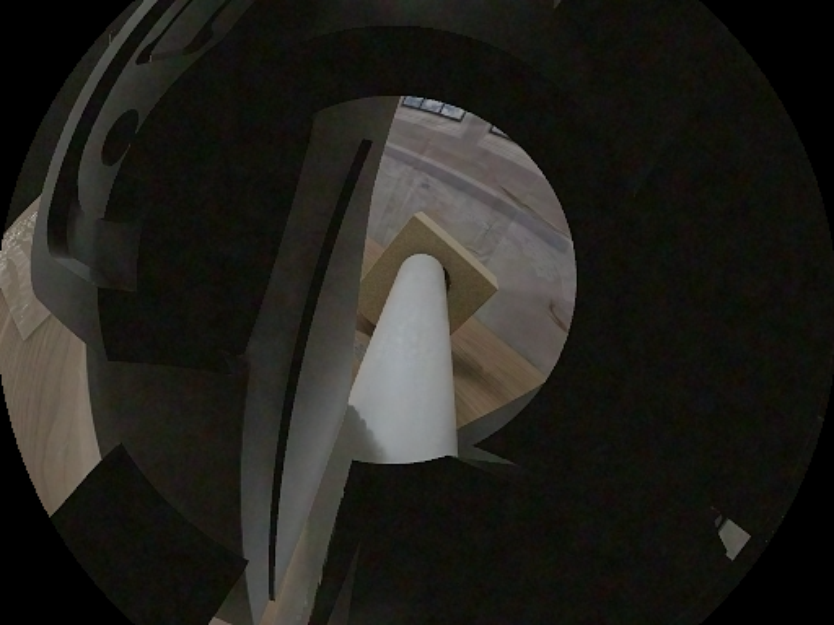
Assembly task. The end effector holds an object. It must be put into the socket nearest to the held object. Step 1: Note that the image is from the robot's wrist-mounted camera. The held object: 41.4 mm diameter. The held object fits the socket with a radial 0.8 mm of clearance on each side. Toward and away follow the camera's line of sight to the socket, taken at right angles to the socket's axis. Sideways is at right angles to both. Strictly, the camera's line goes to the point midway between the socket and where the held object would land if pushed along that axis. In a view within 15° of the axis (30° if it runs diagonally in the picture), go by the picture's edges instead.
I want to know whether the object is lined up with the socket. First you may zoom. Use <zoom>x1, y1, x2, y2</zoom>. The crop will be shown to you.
<zoom>300, 200, 470, 370</zoom>
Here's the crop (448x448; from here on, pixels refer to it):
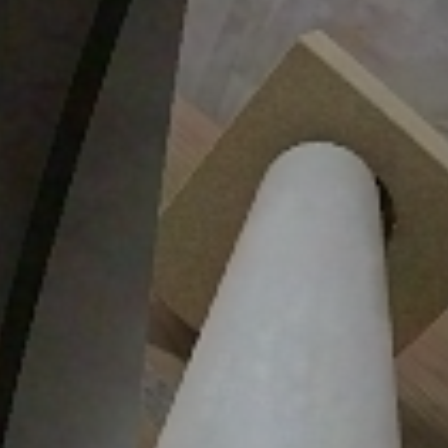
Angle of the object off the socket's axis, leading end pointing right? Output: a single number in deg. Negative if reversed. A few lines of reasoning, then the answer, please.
Leading end at (319,199)
50 mm back along its center line: (311,252)
If it were straight, that would be at (286,247)
The difference has a component of 23.5 px right
At about 3.5 px/mm, that's 23.5 / 3.5 = 6.7 mm
Its back end leans asin(6.7 / 50) = 8° that way, so its leading end points left
Final answer: -8
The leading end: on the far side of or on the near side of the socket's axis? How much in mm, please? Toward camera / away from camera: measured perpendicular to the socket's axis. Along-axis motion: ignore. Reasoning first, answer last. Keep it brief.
Leading end at (319,199), socket at (336,217)
Gap along the axis ≈ 9.7 mm
Pushed straight in, it lands at (324,192)
Its miss has a component of 14.3 px to the near side
Scale that way ≈ 2.64 px/mm
Offset = 14.3 / 2.64 = 5.4 mm
Final answer: Near side, 5.4 mm
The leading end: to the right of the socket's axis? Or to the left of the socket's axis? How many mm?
Left, 8.3 mm
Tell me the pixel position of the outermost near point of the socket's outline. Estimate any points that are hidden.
(366,168)
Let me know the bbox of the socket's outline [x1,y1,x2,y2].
[278, 158, 395, 273]
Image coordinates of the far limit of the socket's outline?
(307,263)
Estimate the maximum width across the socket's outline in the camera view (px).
119 px
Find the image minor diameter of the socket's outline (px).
112 px
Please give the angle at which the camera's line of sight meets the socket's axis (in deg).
19 deg
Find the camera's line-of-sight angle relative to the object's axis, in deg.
18 deg
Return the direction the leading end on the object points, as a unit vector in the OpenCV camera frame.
[0.06, -0.42, 0.91]
